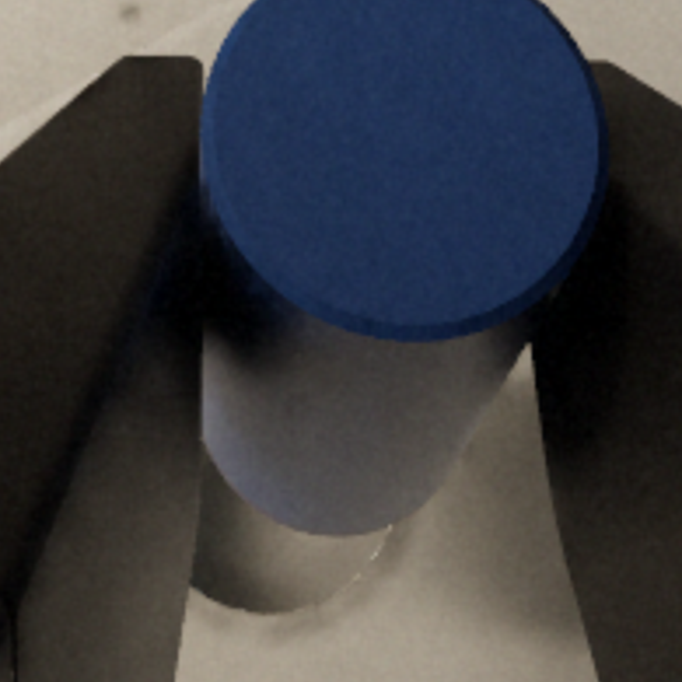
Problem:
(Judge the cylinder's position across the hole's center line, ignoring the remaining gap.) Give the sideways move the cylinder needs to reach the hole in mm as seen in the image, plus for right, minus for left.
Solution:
-5.0 mm

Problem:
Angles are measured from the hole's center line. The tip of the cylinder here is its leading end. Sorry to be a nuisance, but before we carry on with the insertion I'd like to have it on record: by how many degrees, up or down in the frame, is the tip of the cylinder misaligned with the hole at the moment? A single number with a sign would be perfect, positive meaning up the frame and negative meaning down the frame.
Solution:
+3°

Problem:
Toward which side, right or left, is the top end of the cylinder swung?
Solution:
right

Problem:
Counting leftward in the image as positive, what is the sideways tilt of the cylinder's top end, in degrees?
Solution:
-6°
